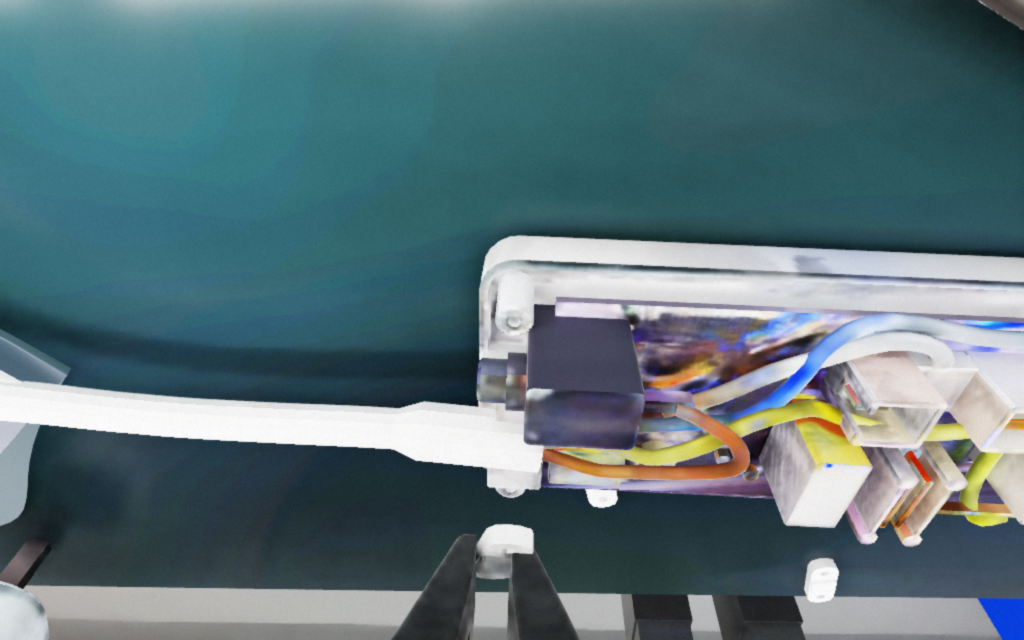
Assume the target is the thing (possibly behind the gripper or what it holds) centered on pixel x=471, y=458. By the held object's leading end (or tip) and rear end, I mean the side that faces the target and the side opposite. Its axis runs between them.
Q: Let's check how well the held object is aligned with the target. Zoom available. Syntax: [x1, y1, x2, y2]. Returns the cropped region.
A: [330, 310, 630, 610]
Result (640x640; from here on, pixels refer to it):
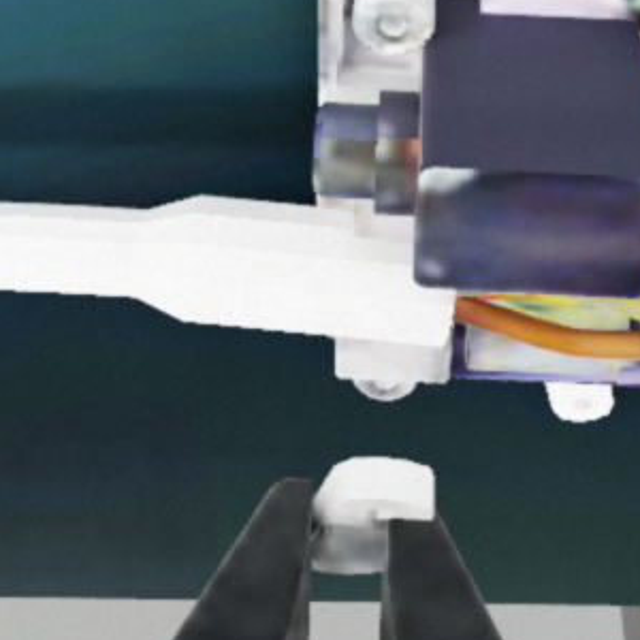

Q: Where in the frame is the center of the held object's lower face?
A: (362, 501)

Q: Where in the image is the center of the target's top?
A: (302, 317)

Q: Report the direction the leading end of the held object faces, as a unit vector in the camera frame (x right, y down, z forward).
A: [0.03, -0.78, 0.62]

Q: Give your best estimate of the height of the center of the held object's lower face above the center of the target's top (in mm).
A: 18 mm

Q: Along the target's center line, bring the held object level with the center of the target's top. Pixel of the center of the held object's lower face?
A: (372, 327)

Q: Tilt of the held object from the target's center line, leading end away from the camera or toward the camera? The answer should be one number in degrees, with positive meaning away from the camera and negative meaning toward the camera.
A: -14

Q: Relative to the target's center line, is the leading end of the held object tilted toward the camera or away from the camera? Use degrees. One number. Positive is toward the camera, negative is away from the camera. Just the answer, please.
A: 14

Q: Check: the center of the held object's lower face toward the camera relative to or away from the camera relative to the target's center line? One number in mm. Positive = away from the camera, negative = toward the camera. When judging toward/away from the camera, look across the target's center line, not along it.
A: 1
